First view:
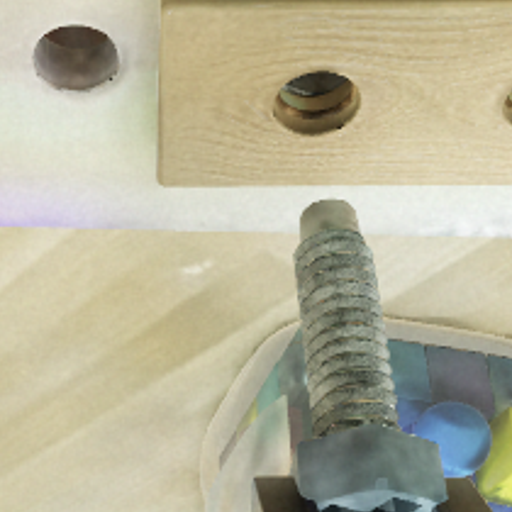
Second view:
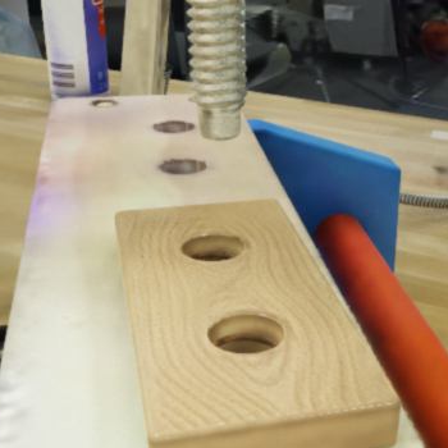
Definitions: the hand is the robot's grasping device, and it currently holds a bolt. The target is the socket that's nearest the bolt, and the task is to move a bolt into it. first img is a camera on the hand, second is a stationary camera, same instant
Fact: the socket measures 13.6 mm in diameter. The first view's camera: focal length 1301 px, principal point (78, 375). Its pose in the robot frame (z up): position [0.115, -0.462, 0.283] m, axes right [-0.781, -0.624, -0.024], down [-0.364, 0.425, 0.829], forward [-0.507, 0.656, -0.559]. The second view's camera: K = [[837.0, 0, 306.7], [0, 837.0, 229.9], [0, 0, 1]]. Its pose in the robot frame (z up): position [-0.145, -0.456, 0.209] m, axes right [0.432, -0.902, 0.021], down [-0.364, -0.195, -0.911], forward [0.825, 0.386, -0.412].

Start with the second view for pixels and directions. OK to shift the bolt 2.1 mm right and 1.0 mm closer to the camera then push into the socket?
Not yet. That move goes the wrong way. Move the bolt 2.1 mm left and 1.0 mm closer to the camera. Then guide it straight in.
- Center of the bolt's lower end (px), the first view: (327, 214)
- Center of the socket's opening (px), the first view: (316, 104)
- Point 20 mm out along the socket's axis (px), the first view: (327, 199)
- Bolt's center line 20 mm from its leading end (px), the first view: (341, 325)
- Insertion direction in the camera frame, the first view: [0.02, -0.83, 0.56]
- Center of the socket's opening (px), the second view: (213, 246)
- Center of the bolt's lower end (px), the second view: (220, 135)
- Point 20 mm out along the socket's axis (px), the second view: (211, 159)
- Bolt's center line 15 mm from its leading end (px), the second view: (217, 63)
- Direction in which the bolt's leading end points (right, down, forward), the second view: [-0.01, 0.90, 0.43]
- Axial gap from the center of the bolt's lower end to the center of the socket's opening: 25.0 mm
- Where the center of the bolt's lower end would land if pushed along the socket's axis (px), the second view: (222, 244)
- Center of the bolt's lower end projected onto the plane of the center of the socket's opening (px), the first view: (314, 94)
